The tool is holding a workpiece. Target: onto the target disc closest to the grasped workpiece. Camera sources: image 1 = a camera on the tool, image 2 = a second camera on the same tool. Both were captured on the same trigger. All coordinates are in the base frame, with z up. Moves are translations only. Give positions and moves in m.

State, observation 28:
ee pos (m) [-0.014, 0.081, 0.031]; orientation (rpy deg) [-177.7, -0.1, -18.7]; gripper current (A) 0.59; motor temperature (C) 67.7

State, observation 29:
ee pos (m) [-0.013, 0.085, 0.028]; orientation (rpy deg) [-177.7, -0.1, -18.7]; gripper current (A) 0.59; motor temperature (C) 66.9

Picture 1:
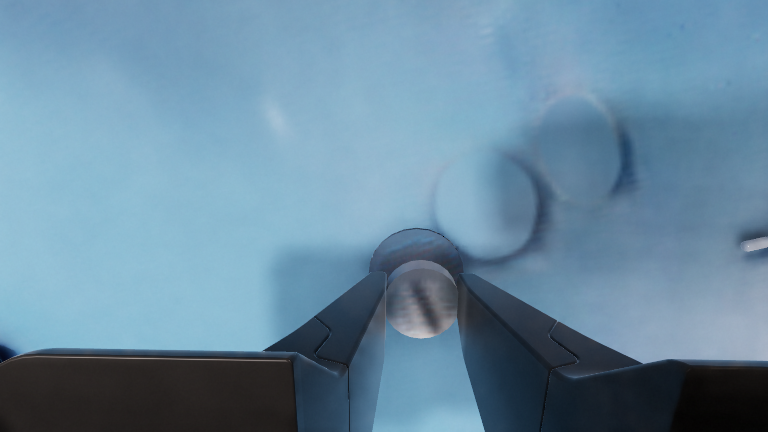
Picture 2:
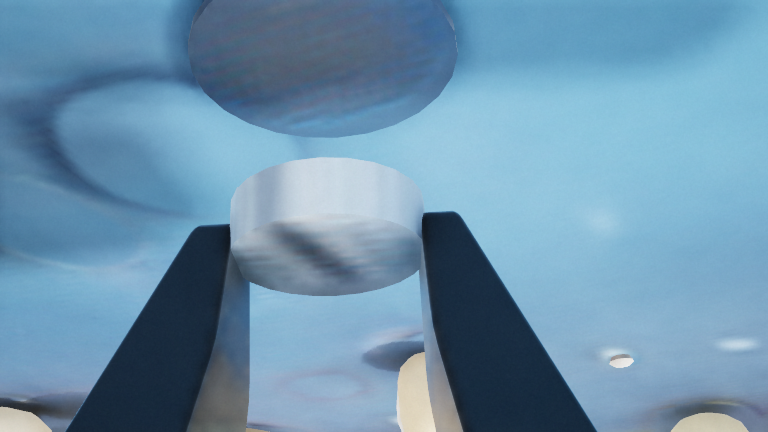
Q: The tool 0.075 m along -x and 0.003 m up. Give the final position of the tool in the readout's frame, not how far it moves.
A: [-0.088, 0.085, 0.031]

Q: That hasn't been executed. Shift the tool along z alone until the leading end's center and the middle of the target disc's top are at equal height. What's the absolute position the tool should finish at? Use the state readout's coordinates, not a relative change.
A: [-0.013, 0.085, 0.011]
